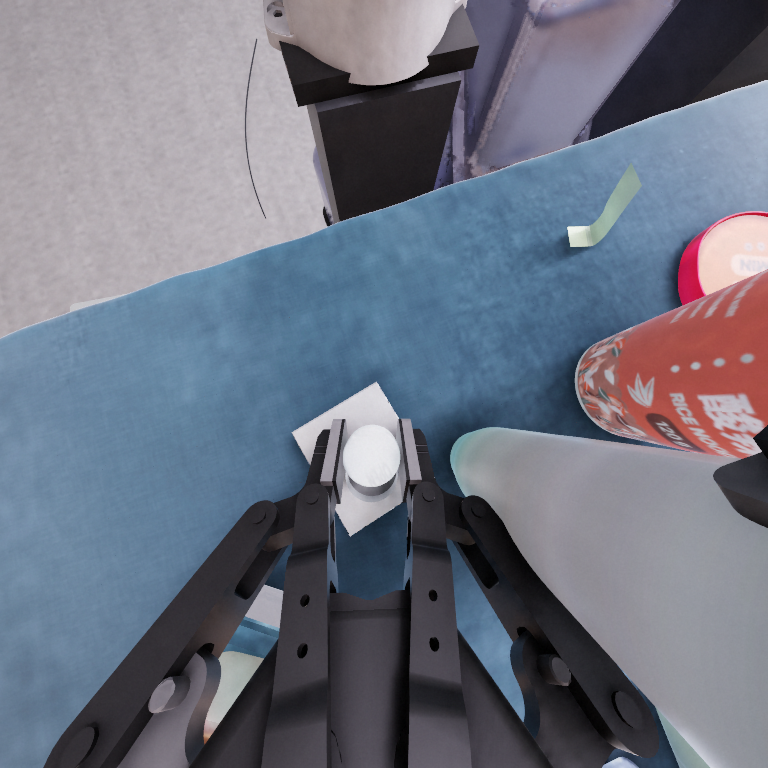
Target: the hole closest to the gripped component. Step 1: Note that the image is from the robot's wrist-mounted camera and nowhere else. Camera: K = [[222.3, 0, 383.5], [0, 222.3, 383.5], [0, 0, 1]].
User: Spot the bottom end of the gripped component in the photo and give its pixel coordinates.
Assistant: [371, 451]
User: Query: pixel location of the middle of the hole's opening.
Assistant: [371, 475]
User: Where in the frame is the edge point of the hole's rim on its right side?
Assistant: [397, 474]
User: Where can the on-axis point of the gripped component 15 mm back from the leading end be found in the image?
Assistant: [371, 456]
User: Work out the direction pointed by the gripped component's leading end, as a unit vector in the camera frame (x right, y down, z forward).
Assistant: [-0.04, 0.10, 0.99]
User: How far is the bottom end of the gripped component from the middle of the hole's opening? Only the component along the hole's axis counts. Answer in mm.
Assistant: 14.0 mm
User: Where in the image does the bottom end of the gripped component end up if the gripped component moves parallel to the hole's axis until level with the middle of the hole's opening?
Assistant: [372, 446]
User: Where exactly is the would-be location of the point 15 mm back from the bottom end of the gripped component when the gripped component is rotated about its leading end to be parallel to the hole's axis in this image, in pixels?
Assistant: [371, 456]
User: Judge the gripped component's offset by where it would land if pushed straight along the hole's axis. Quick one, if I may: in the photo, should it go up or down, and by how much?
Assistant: Down, 17.7 mm
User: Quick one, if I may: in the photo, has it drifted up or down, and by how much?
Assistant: Up, 17.7 mm
